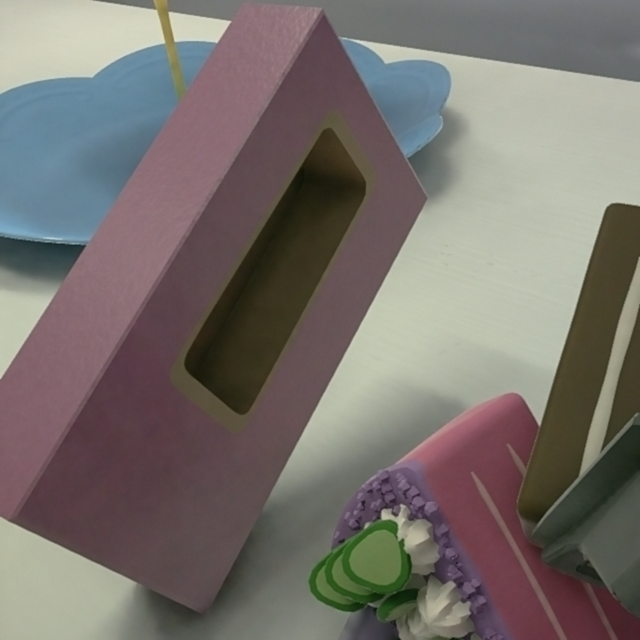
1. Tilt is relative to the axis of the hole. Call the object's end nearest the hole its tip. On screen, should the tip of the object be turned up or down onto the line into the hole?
up
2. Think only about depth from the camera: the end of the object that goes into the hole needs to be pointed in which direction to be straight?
Away from the camera
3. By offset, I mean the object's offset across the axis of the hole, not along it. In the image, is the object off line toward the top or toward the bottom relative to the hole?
Toward the bottom
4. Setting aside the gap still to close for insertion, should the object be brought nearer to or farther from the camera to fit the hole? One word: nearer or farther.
nearer
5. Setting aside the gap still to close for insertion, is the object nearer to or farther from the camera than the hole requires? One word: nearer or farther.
farther
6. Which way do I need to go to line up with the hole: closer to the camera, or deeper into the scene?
Closer to the camera.
